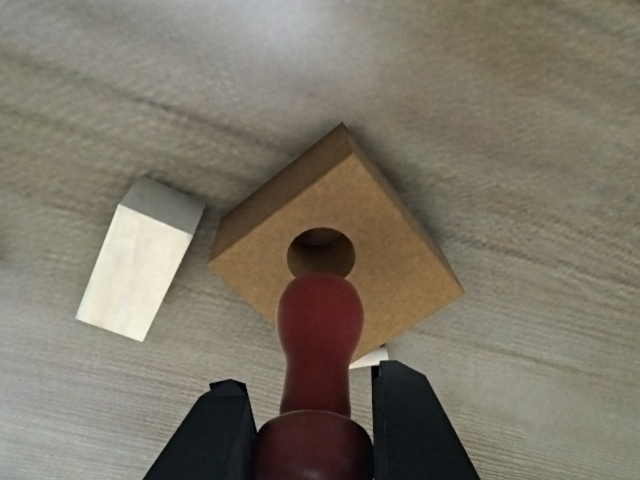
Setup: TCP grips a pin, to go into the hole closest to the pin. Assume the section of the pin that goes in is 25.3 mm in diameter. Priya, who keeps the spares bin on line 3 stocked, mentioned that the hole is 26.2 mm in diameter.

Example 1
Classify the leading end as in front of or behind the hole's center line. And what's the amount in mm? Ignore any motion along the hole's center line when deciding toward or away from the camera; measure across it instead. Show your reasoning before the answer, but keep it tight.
Leading end at [320, 298], hole at [321, 258]
Gap along the axis ≈ 38.3 mm
Pushed straight in, it lands at [315, 236]
Its miss has a component of 21.8 px toward the viewer
Scale that way ≈ 2.31 px/mm
Offset = 21.8 / 2.31 = 9.4 mm
Answer: in front, 9.4 mm

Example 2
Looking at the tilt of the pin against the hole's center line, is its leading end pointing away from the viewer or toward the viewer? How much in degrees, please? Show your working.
If it were straight, the pin would be seen about 36° from end-on
It's seen about 49° from end-on
Its rear end leans 49 - 36 = 13° away from the viewer, so its leading end points toward the viewer
Answer: toward, 13°
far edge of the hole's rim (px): [323, 286]
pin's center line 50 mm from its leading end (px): [312, 473]
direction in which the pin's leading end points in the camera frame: [0.04, -0.67, 0.75]
